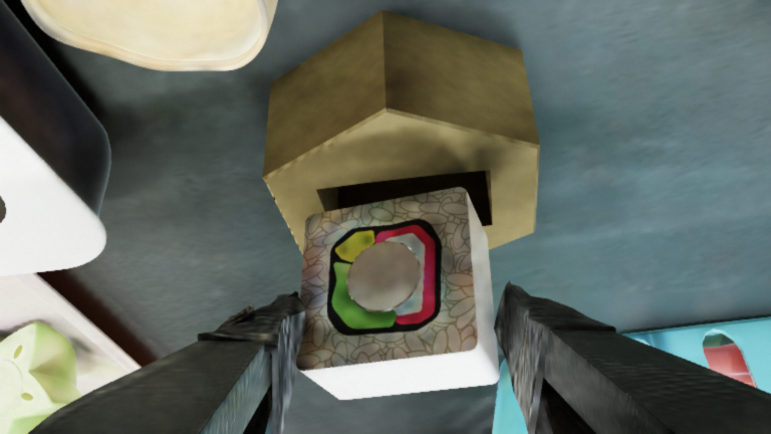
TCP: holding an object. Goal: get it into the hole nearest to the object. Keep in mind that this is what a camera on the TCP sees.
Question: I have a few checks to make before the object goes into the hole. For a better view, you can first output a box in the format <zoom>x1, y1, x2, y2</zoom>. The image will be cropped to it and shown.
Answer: <zoom>250, 94, 590, 434</zoom>
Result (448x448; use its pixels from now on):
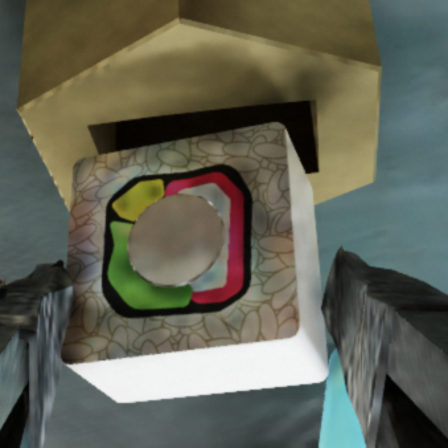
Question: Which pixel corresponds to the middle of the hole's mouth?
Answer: (208, 149)
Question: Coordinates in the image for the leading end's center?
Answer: (195, 170)
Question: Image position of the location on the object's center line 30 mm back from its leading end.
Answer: (197, 335)
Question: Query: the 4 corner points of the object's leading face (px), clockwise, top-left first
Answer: (73, 159), (284, 119), (311, 181), (120, 213)
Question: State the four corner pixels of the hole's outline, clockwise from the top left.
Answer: (86, 124), (316, 98), (319, 173), (115, 194)
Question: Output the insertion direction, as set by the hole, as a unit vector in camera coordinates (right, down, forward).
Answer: [-0.03, -0.84, 0.55]
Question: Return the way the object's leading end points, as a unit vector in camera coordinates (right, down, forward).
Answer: [0.00, -0.86, 0.52]
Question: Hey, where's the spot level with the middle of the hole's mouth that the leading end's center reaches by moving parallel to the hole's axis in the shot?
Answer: (194, 150)
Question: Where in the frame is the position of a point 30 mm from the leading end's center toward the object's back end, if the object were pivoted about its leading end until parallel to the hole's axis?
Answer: (202, 332)
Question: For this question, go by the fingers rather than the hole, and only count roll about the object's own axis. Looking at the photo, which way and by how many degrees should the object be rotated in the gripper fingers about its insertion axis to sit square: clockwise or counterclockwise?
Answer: clockwise, 21°
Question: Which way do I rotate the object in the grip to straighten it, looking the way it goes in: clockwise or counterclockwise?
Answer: clockwise
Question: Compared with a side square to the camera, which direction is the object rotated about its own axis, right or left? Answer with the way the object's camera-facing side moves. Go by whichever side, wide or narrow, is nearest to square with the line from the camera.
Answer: left
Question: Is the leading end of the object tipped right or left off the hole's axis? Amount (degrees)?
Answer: right, 1 degree
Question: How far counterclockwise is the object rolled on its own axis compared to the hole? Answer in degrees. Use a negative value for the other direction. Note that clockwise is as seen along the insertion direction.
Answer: 10
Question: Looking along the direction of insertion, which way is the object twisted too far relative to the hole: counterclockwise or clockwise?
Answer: counterclockwise
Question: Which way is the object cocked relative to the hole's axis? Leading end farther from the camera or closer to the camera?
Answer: closer
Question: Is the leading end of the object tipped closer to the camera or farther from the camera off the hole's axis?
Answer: closer
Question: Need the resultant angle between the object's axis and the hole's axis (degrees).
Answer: 2 degrees
